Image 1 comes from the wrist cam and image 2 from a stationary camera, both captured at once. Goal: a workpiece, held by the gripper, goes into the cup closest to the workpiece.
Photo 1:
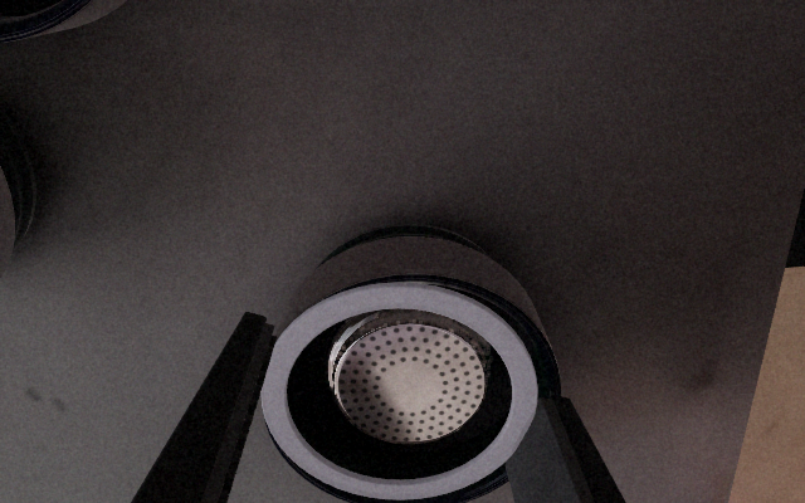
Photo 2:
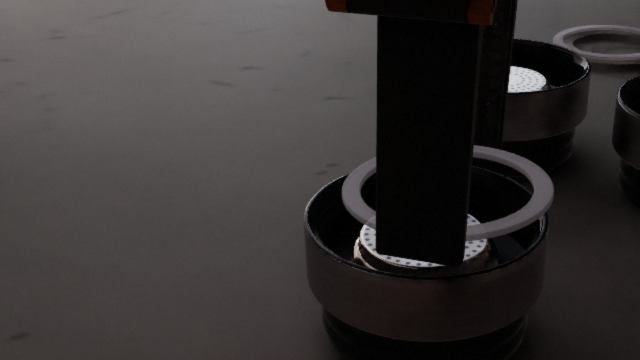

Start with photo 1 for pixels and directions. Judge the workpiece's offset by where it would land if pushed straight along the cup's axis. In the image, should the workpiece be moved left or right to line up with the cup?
Right
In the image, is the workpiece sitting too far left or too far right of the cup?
Left
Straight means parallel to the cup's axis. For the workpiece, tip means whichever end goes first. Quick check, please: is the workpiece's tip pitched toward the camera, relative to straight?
Yes
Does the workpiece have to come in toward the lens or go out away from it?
out
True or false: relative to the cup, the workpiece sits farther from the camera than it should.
False
